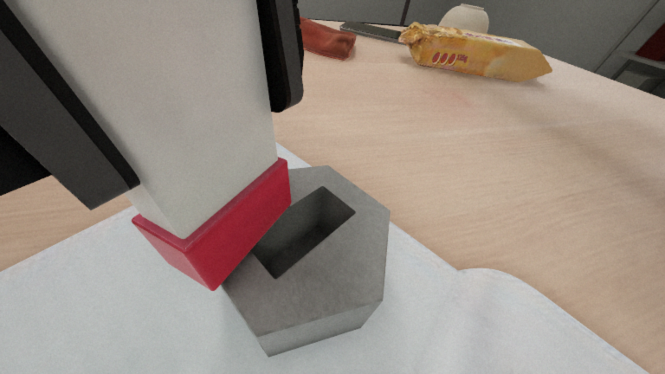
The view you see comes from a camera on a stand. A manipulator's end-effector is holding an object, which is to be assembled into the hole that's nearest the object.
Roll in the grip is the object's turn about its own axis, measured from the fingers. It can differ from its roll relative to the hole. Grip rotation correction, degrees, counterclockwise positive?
-6°
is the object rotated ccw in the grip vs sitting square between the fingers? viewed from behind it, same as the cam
yes
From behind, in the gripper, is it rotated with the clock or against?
against
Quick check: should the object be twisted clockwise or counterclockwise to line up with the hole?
clockwise
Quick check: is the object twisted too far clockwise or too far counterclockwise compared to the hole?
counterclockwise
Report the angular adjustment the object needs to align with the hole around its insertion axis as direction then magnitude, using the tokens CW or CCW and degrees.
CW 18
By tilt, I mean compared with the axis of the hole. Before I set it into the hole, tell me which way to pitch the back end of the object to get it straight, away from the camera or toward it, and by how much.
Toward the camera by 4°
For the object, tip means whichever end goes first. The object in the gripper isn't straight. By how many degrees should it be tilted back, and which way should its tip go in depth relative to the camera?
4°, tip away from the camera
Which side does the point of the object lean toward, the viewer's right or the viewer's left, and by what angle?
The viewer's right, 2°
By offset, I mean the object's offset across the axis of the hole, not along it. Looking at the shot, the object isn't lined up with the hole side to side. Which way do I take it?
Right
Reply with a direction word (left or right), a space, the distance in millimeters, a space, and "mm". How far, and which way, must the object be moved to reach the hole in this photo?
right 22 mm
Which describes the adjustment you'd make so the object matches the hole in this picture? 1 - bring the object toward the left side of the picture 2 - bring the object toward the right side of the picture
2
